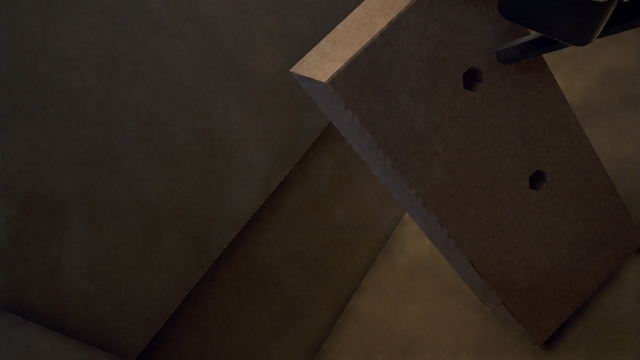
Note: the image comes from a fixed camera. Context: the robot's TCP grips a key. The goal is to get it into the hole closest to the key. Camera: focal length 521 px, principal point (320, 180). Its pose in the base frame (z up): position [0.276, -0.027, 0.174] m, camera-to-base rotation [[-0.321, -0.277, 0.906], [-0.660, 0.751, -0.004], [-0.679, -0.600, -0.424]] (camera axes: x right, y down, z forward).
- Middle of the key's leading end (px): (503, 54)
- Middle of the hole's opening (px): (472, 79)
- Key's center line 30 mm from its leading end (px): (588, 28)
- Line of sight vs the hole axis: 35 deg
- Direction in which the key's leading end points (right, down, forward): [-0.25, -0.05, 0.97]
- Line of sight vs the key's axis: 35 deg
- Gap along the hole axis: 2.5 mm
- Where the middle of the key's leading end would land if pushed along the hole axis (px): (497, 54)
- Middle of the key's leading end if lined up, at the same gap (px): (478, 80)
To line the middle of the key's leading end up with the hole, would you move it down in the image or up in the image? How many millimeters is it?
Down, 7.2 mm
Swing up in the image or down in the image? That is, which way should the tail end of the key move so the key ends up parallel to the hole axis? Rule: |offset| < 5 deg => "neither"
Down
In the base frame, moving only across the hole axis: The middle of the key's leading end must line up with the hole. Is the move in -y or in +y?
+y
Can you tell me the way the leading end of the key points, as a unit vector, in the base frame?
[0.97, 0.13, -0.21]
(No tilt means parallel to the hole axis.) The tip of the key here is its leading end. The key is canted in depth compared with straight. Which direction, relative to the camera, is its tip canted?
Away from the camera
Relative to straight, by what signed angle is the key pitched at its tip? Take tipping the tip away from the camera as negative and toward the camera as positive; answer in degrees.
-6°
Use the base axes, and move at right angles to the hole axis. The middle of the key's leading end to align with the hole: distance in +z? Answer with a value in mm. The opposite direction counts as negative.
0.6
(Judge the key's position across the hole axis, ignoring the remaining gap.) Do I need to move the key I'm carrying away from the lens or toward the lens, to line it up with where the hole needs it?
I need to move it toward the lens.
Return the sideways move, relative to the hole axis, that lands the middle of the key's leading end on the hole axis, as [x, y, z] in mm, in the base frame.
[0.0, 9.4, 0.6]
